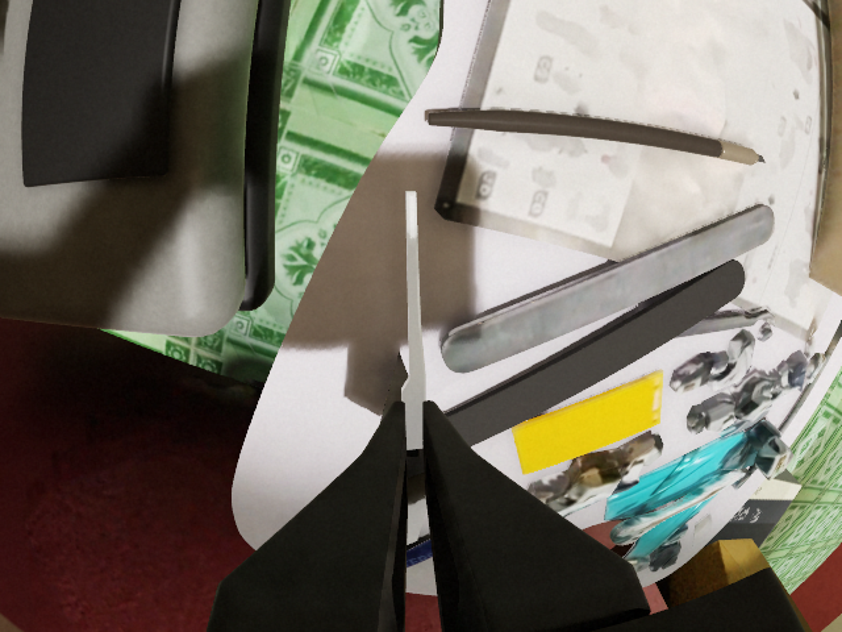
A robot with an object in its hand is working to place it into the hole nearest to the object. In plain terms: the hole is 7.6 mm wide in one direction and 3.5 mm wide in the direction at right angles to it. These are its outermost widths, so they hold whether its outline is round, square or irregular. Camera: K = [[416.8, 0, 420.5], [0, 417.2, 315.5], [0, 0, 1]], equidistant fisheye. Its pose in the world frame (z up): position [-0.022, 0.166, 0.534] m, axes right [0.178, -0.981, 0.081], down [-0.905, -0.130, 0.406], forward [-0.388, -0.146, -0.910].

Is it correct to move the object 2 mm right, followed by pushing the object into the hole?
Not yet. That move goes the wrong way. Tilt the object's back end 11° right and 5° away from the camera, pivoting on its leading end. Roll it 4° clockwise, as seen from its back end. Move the object 2 mm left. Then guide it straight in.
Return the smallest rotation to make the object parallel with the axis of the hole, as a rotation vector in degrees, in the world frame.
[0, 3, -12]
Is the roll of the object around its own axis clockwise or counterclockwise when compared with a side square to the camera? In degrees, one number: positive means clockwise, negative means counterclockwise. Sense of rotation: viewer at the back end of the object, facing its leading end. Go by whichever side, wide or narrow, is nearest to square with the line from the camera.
-6
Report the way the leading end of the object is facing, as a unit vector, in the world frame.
[-0.98, -0.20, -0.05]
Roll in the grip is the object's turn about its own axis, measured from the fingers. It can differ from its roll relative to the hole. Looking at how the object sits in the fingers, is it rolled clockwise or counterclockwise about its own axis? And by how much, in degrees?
Counterclockwise, 5°
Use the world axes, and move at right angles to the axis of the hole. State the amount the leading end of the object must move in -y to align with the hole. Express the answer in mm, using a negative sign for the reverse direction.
-2
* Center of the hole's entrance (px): (406, 452)
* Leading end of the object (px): (414, 448)
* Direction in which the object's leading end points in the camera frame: [0.02, 0.89, 0.45]
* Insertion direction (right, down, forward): [-0.18, 0.90, 0.39]
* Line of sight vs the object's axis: 45°
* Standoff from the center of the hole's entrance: 3 mm
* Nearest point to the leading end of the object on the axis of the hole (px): (408, 445)
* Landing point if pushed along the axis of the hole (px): (413, 454)
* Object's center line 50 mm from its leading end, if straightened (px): (451, 284)
